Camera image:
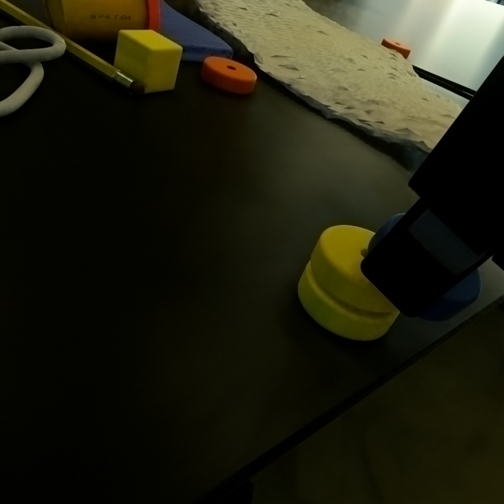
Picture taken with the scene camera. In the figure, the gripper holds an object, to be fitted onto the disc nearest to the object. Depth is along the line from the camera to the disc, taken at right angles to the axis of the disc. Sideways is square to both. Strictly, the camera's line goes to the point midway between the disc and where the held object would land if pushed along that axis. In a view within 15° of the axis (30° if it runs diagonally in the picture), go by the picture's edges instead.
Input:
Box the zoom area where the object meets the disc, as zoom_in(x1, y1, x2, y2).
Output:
zoom_in(224, 170, 504, 450)
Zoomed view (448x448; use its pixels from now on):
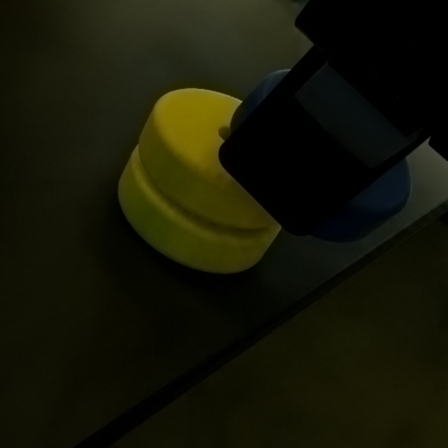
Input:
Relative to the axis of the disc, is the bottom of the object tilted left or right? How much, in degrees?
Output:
left, 10.7 degrees
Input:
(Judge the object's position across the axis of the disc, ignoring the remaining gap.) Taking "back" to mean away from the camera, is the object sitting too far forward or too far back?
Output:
too far forward
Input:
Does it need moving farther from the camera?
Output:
Yes.
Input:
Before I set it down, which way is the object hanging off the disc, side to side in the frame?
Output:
Right
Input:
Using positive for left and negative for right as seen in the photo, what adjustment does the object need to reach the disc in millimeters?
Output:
+15.7 mm
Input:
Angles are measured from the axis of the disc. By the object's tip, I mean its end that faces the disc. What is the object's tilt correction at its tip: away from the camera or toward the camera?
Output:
The tip needs 7.5° toward the camera.
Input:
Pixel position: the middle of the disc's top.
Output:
(232, 136)
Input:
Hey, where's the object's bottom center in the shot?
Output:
(303, 168)
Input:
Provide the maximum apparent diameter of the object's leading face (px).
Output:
183 px
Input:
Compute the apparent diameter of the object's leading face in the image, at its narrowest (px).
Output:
104 px
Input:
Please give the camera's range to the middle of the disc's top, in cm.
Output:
17.8 cm
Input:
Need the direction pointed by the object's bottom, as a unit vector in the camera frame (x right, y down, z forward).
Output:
[-0.39, 0.60, 0.70]
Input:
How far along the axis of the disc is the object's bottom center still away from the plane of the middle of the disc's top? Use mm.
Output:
4.3 mm
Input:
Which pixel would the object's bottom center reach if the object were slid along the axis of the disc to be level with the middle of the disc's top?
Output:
(293, 183)
